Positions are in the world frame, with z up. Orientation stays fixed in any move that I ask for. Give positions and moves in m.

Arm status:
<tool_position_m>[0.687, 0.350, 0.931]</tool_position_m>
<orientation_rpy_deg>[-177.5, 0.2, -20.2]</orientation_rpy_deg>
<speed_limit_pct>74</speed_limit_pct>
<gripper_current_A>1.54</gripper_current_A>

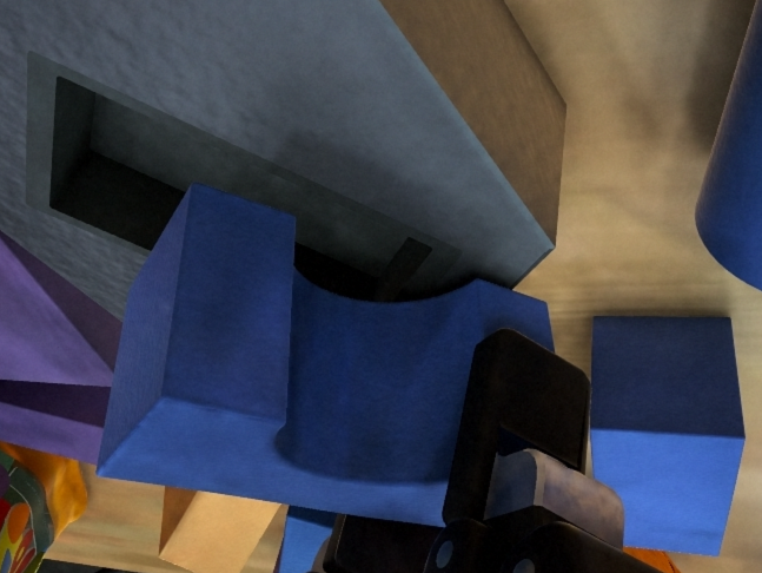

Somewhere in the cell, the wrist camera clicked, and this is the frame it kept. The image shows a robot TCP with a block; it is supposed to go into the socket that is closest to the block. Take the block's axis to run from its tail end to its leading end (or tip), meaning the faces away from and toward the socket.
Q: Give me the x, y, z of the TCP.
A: [0.687, 0.350, 0.931]

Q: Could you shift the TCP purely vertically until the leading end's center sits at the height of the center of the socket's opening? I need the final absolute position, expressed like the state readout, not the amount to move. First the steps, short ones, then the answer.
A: Now at [0.687, 0.350, 0.931]
Move by [0.000, 0.000, -0.010]
x: 0.687 + 0.000 = 0.687
y: 0.350 + 0.000 = 0.350
z: 0.931 - 0.010 = 0.921
Answer: [0.687, 0.350, 0.921]
